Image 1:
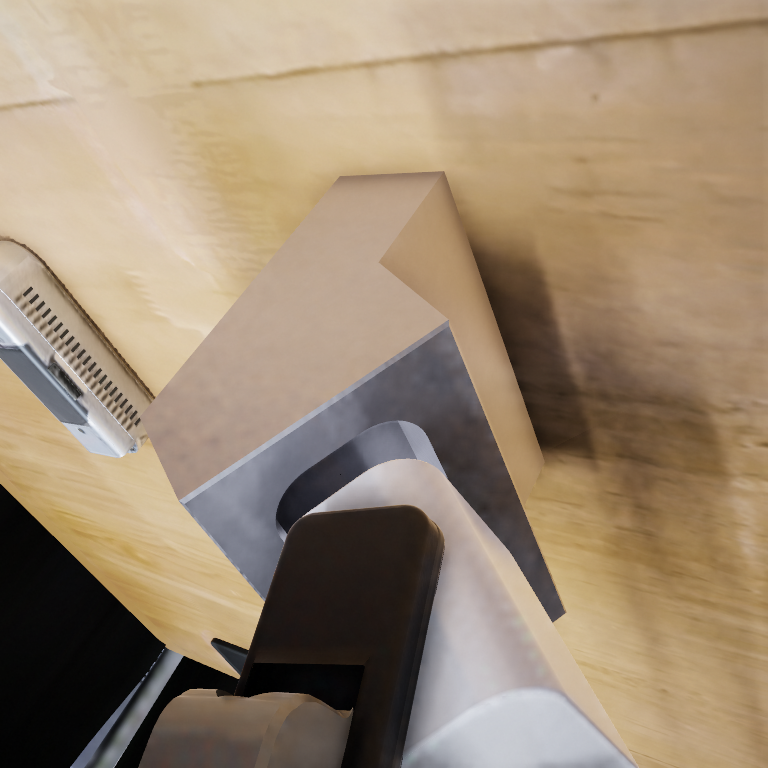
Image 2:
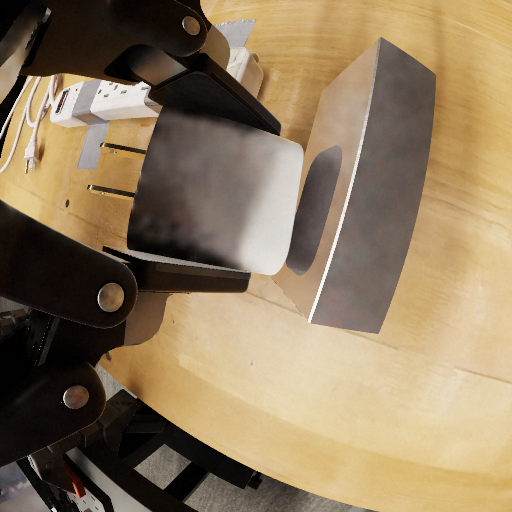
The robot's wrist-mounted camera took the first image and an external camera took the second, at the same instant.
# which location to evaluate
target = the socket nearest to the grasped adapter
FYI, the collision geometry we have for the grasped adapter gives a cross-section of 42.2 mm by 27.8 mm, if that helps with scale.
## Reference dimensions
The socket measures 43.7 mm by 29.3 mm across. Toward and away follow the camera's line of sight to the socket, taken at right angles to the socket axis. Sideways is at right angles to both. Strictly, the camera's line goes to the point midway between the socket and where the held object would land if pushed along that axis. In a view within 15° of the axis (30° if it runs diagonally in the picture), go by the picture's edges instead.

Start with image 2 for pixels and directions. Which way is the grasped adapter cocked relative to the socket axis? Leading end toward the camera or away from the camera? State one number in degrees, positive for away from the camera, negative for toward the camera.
9.9

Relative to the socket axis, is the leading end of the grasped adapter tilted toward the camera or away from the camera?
Away

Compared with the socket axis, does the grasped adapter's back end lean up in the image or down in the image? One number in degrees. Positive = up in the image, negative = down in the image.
-1.4

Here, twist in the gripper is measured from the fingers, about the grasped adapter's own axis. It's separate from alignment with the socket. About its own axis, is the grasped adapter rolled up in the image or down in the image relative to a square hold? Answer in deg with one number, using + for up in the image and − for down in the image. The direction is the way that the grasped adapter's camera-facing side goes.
1.4

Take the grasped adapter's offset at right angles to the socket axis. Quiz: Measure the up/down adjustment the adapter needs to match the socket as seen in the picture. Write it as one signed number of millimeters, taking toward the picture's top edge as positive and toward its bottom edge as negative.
+3.6 mm

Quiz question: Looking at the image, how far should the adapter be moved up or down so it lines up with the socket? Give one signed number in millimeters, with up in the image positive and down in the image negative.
+3.6 mm

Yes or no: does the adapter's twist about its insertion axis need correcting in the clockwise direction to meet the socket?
Yes

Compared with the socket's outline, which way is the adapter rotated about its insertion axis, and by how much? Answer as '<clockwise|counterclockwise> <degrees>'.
counterclockwise 10.1

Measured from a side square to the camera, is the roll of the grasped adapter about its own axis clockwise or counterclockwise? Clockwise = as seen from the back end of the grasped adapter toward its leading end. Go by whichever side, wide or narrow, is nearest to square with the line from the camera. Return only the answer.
Counterclockwise
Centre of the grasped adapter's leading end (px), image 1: x=405, y=560
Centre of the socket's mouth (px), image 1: x=381, y=530
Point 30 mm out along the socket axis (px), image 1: x=474, y=653
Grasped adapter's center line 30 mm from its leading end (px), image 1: x=477, y=718
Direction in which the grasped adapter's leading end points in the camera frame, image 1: [-0.30, -0.54, 0.79]
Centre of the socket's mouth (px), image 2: x=311, y=208
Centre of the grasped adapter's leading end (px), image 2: x=276, y=208
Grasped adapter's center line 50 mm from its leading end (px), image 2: x=118, y=171
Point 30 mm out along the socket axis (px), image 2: x=223, y=181
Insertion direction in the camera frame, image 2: [0.95, 0.25, 0.20]
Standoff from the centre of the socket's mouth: 11.3 mm
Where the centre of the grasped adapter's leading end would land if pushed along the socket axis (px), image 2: x=308, y=218
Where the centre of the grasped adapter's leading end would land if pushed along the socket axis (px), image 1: x=374, y=518
